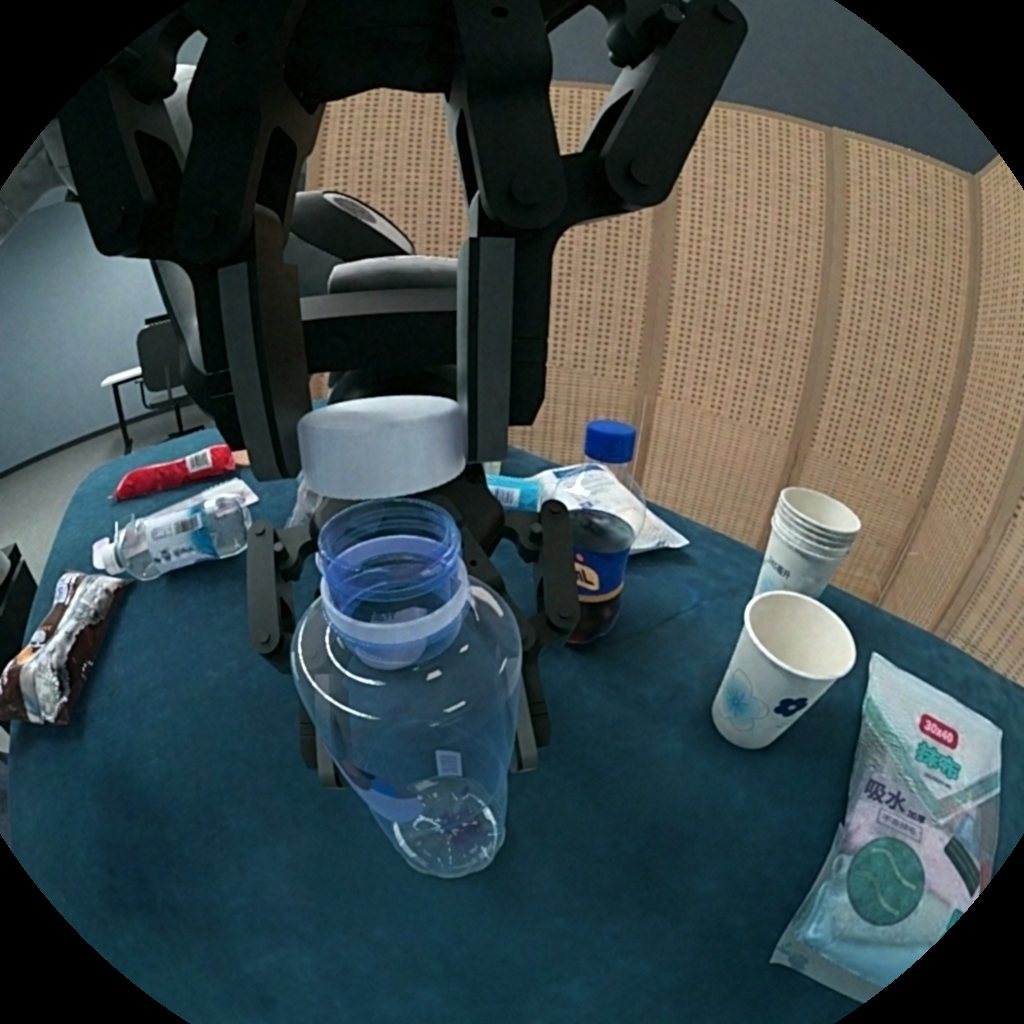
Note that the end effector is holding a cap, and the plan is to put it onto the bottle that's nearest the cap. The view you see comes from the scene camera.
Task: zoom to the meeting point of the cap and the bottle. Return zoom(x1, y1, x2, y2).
zoom(260, 360, 500, 600)
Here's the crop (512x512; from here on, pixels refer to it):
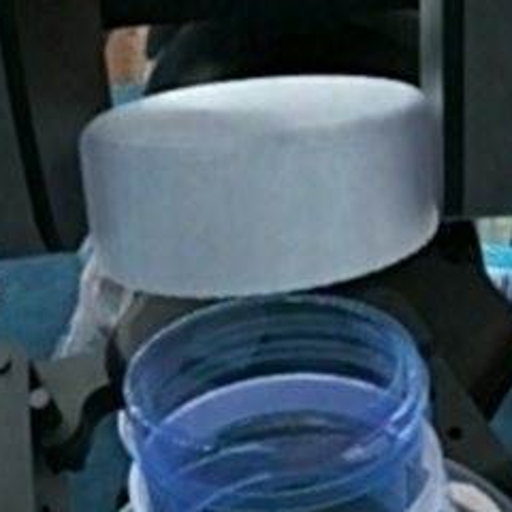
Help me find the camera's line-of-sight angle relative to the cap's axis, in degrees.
72.4
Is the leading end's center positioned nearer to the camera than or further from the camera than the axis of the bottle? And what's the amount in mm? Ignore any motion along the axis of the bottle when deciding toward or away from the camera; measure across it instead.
4.9 mm further
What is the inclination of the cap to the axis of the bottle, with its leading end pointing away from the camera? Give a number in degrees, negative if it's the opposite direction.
-5.1
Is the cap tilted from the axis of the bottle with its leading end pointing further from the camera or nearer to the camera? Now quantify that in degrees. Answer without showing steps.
5.1 degrees nearer
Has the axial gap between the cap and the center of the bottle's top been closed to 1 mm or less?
no
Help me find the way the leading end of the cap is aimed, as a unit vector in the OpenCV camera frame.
[-0.01, 0.91, 0.41]
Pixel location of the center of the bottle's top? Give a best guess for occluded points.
[269, 361]
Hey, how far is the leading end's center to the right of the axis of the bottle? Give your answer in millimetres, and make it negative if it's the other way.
0.9
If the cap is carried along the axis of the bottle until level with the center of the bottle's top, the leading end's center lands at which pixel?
[275, 334]
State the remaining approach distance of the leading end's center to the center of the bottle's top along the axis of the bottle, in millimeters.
10.7 mm
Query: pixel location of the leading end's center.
[265, 231]
